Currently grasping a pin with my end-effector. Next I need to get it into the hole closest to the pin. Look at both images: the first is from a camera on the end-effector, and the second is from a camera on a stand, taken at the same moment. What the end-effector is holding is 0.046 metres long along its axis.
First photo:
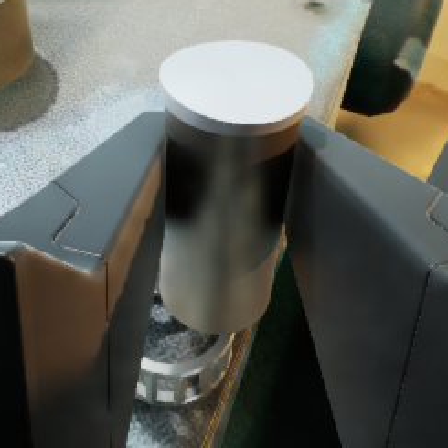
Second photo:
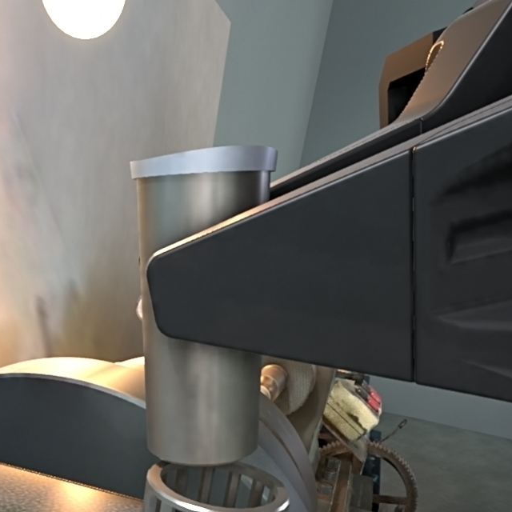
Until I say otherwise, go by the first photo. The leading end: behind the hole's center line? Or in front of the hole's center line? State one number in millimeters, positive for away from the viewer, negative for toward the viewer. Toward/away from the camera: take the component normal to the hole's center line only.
+3
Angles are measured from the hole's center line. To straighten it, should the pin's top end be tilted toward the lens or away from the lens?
Toward the lens, 9 degrees.
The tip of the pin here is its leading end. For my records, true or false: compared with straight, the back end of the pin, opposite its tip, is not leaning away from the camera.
False
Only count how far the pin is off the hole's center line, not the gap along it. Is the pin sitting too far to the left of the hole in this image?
No
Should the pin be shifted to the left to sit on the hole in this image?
Yes
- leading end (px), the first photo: (214, 289)
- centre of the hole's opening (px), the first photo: (169, 308)
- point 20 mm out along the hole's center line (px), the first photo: (172, 246)
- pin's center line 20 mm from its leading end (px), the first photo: (222, 208)
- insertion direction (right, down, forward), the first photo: [-0.02, 0.73, 0.69]
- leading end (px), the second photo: (202, 446)
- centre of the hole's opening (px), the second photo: (218, 481)
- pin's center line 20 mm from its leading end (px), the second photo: (202, 333)
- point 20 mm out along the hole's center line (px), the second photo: (240, 366)
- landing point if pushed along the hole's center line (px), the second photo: (199, 463)
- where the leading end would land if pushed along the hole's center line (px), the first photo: (213, 298)
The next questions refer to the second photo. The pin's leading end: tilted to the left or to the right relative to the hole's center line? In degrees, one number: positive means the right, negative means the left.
+9
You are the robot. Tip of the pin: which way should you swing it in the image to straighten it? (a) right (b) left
b
